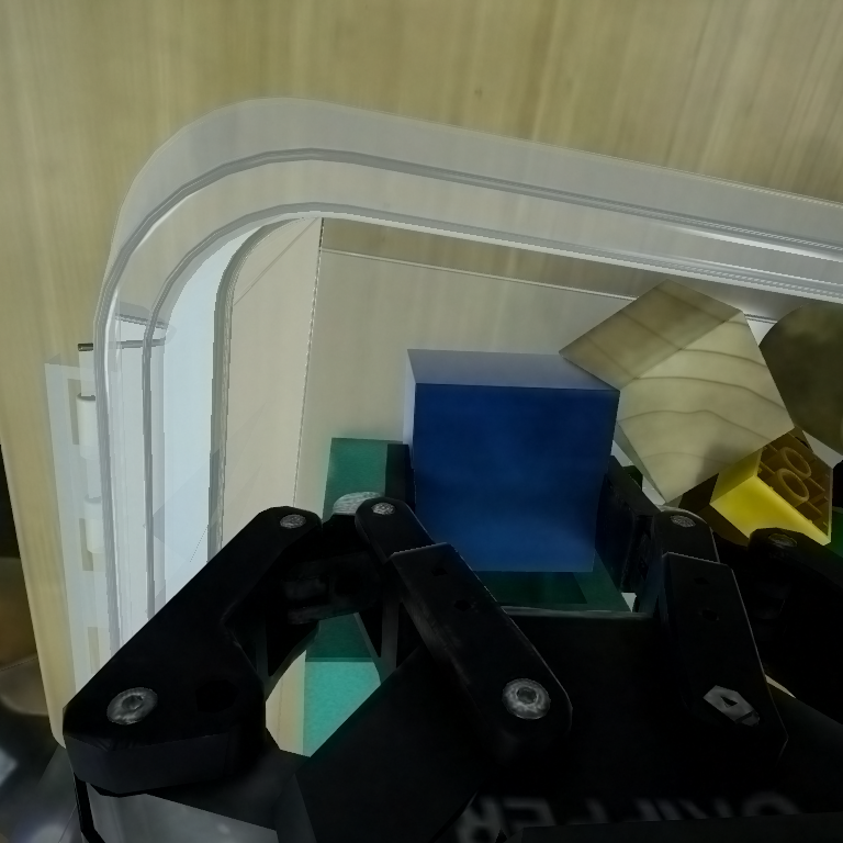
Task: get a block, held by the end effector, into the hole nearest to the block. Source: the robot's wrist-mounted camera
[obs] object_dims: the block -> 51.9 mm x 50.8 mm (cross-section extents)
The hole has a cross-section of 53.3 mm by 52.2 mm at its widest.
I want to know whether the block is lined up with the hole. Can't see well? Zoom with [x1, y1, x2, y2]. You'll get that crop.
[300, 330, 700, 730]
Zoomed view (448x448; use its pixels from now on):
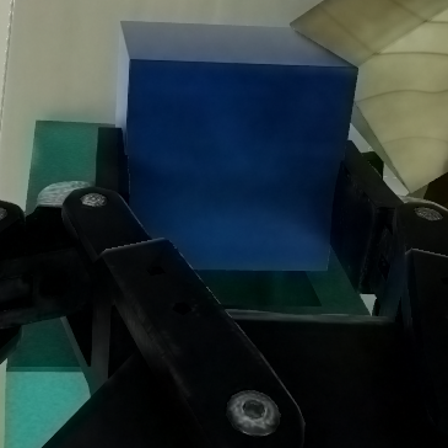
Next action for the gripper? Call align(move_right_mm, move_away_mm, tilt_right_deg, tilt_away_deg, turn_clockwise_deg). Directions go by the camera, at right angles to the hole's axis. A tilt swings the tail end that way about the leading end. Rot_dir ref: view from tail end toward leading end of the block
align(-0.5, 0.3, 4, -7, -2)
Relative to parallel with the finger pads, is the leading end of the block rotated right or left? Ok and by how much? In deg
Right, 0.4 deg
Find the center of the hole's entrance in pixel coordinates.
(202, 240)
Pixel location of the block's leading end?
(207, 222)
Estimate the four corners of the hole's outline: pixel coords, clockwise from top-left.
(105, 187), (267, 193), (322, 306), (115, 302)
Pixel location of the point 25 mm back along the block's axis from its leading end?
(214, 138)
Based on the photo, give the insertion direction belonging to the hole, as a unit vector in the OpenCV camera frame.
[-0.10, 0.90, 0.42]
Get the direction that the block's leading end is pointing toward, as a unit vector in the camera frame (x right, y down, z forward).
[-0.05, 0.96, 0.29]
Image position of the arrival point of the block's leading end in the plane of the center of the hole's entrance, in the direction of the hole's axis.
(203, 241)
